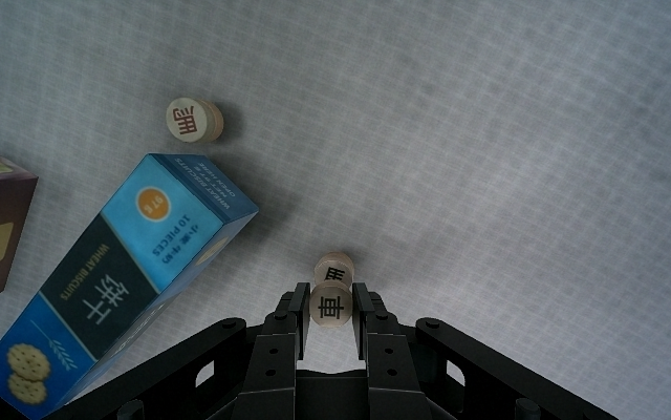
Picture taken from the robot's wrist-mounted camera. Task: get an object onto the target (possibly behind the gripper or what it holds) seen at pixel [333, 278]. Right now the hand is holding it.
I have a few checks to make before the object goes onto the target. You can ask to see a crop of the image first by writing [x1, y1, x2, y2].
[260, 240, 370, 350]
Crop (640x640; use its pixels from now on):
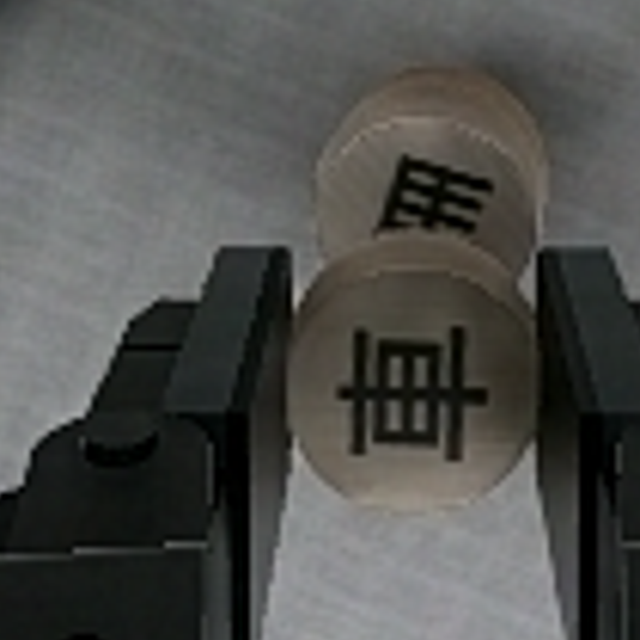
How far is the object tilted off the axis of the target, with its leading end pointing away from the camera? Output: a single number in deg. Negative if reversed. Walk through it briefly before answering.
Leading end at [413, 346]
10 mm back along its center line: [413, 391]
If it were straight, that would be at [406, 406]
The difference has a component of 15.1 px nearer to the camera
At about 9.59 px/mm, that's 15.1 / 9.59 = 1.6 mm
Its back end leans asin(1.6 / 10) = 9° that way, so its leading end points further from the camera
Answer: 9
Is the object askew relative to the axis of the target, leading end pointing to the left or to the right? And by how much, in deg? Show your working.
Leading end at [413, 346]
10 mm back along its center line: [413, 391]
If it were straight, that would be at [406, 406]
The difference has a component of 5.1 px to the right
At about 10.75 px/mm, that's 5.1 / 10.75 = 0.5 mm
Its back end leans asin(0.5 / 10) = 3° that way, so its leading end points to the left
Answer: left, 3°
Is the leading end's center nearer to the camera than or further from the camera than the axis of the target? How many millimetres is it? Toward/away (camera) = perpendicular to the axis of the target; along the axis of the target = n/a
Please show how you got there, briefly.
Leading end at [413, 346], target at [424, 225]
Gap along the axis ≈ 14.3 mm
Pushed straight on, it lands at [423, 273]
Its miss has a component of 47.6 px further from the camera
Scale that way ≈ 8.52 px/mm
Offset = 47.6 / 8.52 = 5.6 mm
Answer: further, 5.6 mm
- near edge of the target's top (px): [438, 119]
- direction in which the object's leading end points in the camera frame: [-0.01, -0.09, 1.00]
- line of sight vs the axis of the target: 28°
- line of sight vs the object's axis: 23°
